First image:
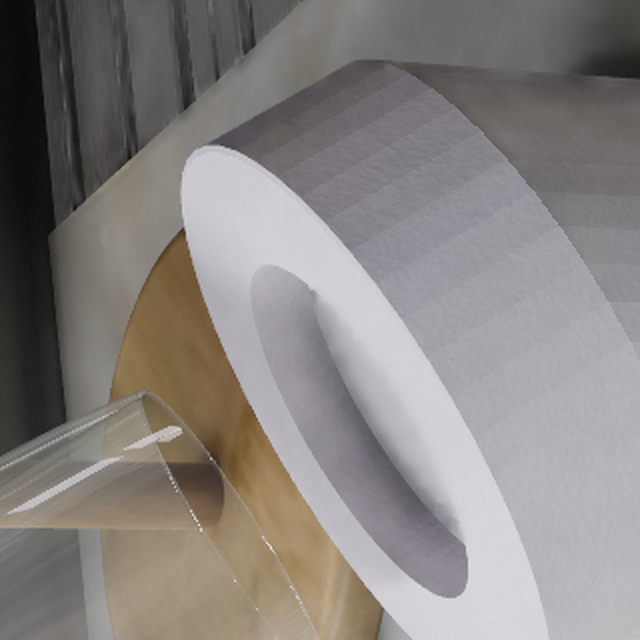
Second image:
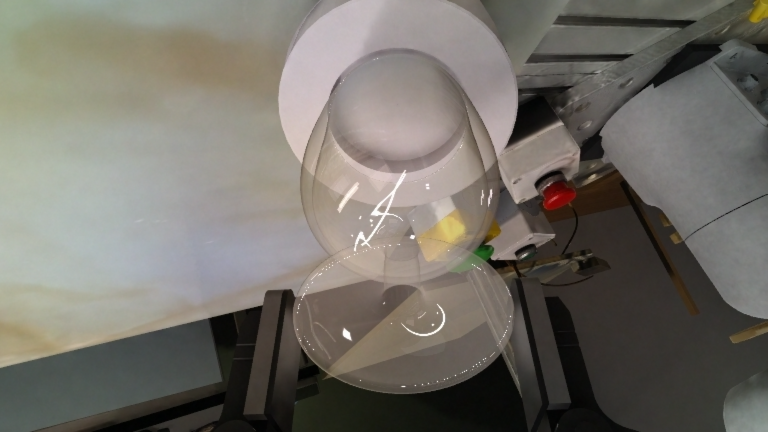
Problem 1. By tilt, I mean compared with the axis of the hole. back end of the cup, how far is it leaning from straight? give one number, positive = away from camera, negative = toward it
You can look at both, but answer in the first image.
+5°
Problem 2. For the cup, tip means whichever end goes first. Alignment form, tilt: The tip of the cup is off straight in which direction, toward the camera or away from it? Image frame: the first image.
The tip is off straight by 5° toward the camera.
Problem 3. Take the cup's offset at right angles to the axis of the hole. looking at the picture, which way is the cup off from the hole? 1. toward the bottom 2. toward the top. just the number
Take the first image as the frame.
1
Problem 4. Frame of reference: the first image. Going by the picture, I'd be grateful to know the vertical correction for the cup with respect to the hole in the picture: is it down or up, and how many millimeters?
Up, 5 mm
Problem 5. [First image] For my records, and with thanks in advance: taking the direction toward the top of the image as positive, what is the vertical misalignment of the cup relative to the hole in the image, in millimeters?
-5 mm
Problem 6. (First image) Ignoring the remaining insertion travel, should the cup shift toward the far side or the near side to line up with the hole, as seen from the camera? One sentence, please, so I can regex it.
It should shift toward the near side.
